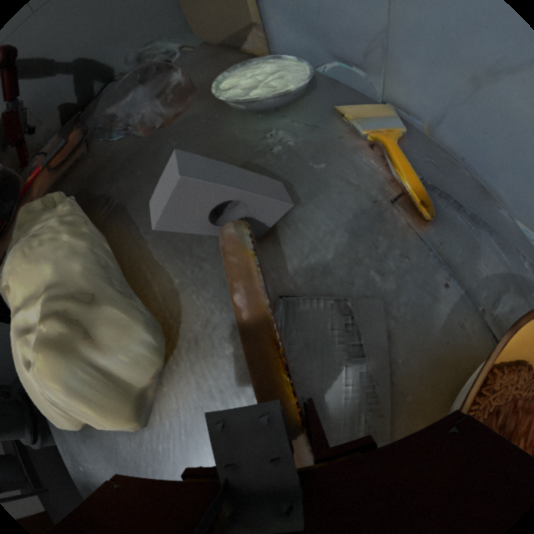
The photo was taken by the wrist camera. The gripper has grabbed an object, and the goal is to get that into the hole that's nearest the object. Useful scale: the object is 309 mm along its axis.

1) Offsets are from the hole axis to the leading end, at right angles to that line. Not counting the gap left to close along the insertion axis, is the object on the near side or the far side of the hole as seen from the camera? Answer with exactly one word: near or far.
far
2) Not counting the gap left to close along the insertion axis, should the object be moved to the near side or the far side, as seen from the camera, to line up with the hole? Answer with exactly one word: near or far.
near
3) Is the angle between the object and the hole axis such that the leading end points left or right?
right
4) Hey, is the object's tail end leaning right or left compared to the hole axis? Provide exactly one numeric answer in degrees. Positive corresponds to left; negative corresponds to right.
5
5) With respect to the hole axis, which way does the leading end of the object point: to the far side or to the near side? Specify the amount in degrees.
near side, 2°
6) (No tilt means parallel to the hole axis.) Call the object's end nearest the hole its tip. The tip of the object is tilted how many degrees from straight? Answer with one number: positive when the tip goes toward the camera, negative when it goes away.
+2°
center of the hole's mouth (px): [228, 214]
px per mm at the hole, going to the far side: 0.8
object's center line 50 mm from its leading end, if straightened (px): [253, 282]
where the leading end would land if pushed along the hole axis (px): [231, 220]
